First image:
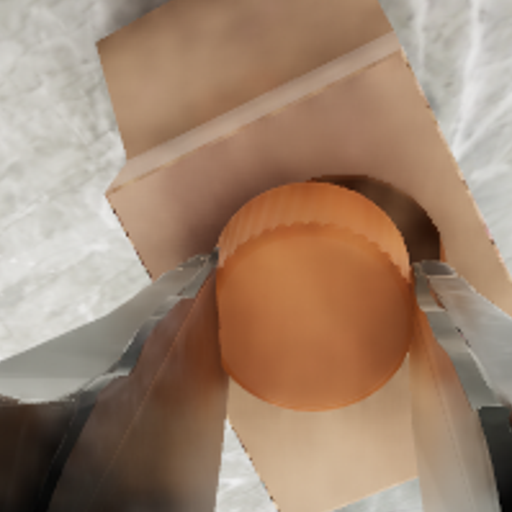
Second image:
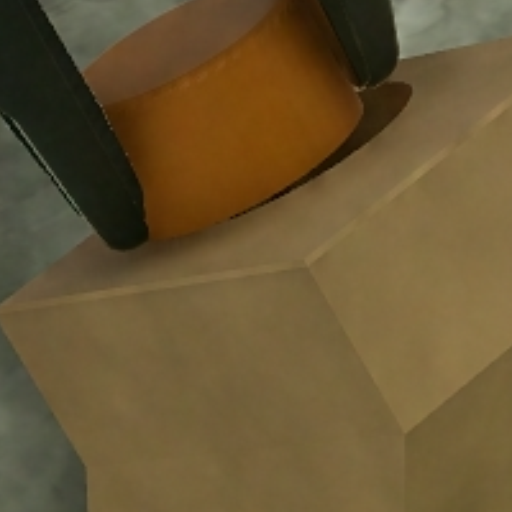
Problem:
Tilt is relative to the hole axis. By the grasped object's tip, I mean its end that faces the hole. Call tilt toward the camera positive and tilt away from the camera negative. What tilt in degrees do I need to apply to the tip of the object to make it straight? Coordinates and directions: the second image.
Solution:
+4°

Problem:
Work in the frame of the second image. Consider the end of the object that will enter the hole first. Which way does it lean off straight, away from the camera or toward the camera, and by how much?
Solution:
Away from the camera, 4°

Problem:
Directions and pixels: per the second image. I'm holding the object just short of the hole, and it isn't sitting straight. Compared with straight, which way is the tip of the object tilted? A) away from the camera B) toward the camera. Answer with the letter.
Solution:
A

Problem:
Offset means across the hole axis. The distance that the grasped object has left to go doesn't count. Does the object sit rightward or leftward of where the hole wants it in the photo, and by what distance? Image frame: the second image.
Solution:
Leftward, 4.8 mm
